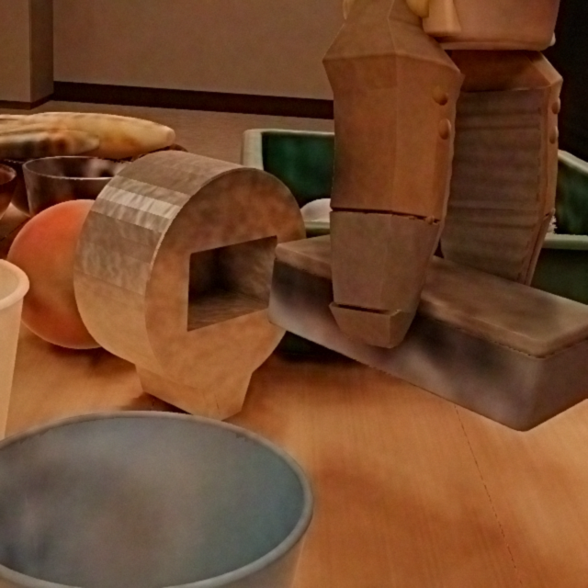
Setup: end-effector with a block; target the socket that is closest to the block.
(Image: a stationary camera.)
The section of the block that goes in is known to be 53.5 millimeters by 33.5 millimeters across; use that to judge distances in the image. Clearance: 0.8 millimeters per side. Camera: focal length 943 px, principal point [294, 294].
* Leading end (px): [309, 272]
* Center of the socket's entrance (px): [233, 281]
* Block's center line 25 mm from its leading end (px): [354, 290]
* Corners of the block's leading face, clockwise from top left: [273, 243], [352, 228], [342, 299], [264, 320]
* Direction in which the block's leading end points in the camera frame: [-0.74, -0.30, 0.61]
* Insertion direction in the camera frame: [-0.75, -0.25, 0.61]
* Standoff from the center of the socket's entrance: 34.3 mm
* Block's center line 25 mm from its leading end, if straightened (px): [355, 287]

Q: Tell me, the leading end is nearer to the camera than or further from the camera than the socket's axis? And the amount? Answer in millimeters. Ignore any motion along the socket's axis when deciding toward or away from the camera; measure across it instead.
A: Further, 6.1 mm

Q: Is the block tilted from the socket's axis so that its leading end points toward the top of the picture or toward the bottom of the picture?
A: Up

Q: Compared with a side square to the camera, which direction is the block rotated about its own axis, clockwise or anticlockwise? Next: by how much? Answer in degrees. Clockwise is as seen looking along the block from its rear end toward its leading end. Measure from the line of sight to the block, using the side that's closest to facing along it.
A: Anticlockwise, 22 deg
